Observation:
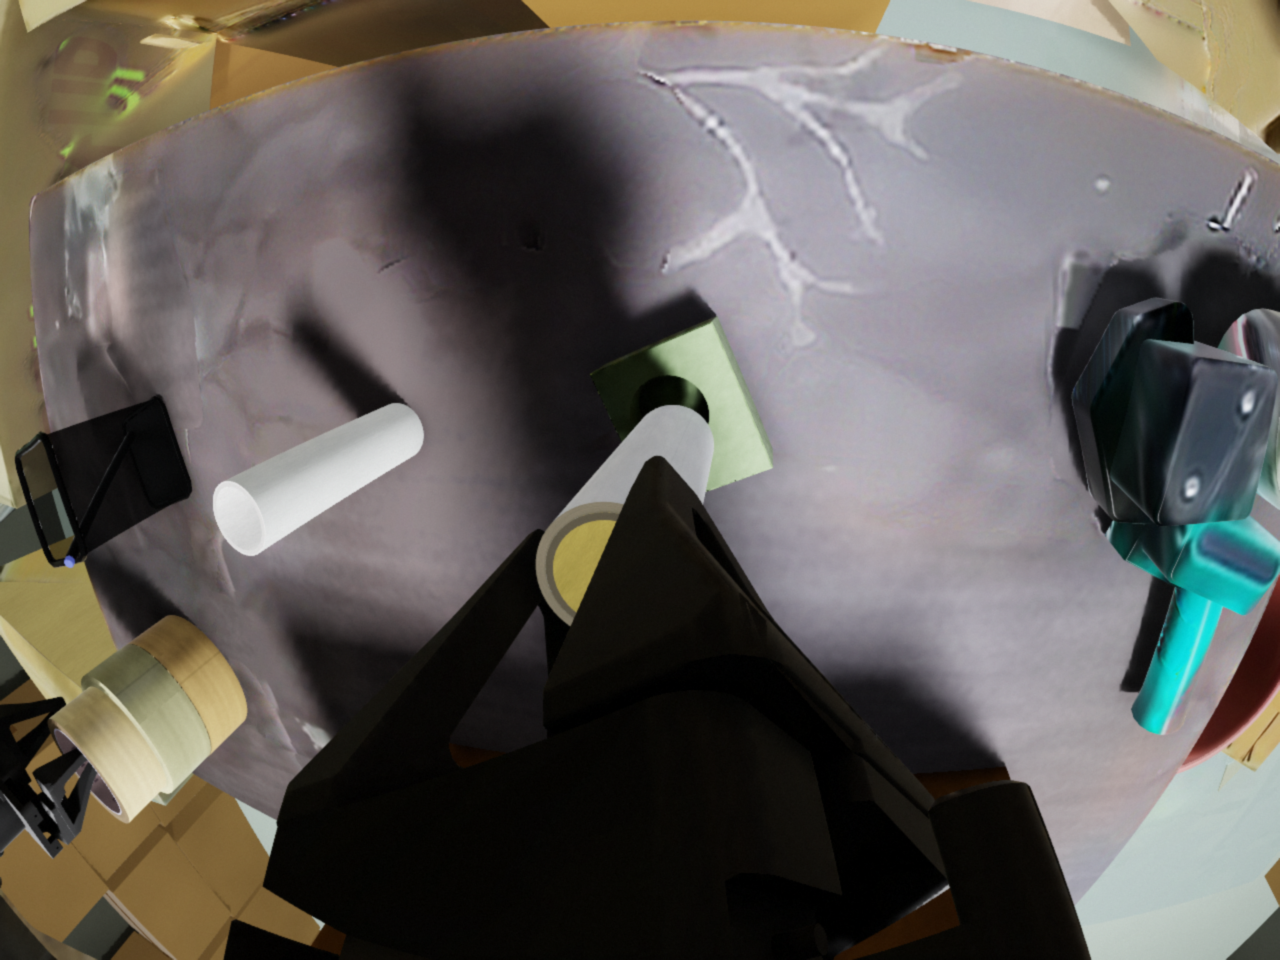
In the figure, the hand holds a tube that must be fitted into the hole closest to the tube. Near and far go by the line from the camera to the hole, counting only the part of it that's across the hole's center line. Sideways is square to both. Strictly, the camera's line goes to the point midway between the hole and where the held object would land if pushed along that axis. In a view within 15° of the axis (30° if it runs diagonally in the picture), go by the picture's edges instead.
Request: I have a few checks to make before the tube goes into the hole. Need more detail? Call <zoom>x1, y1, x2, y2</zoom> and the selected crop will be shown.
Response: <zoom>580, 350, 780, 550</zoom>
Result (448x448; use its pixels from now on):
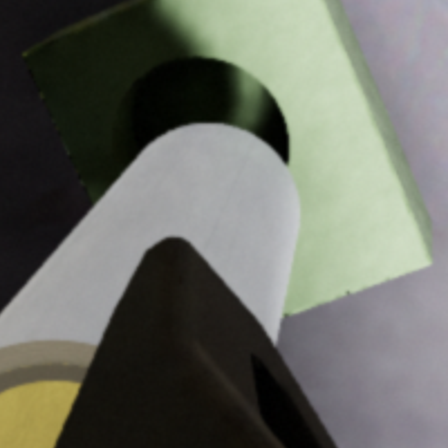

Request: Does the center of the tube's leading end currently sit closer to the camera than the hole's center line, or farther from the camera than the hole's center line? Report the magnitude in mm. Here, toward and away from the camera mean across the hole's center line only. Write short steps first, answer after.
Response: Leading end at (209,212), hole at (199,145)
Gap along the axis ≈ 10.6 mm
Pushed straight in, it lands at (218,194)
Its miss has a component of 32.5 px farther from the camera
Scale that way ≈ 5.73 px/mm
Offset = 32.5 / 5.73 = 5.7 mm
Answer: Farther, 5.7 mm

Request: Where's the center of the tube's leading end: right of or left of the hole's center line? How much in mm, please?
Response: Right, 6.8 mm

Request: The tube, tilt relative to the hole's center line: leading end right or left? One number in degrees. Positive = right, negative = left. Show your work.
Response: Leading end at (209,212)
10 mm back along its center line: (202,226)
If it were straight, that would be at (200,231)
The difference has a component of 0.0 px right
At about 6.54 px/mm, that's 0.0 / 6.54 = 0.0 mm
Its back end leans asin(0.0 / 10) = 0° that way
Answer: 0

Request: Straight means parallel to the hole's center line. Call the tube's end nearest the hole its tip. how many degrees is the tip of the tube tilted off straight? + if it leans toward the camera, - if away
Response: -4°

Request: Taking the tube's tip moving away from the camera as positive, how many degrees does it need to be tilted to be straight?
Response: -4°
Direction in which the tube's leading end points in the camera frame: [0.16, -0.28, 0.95]
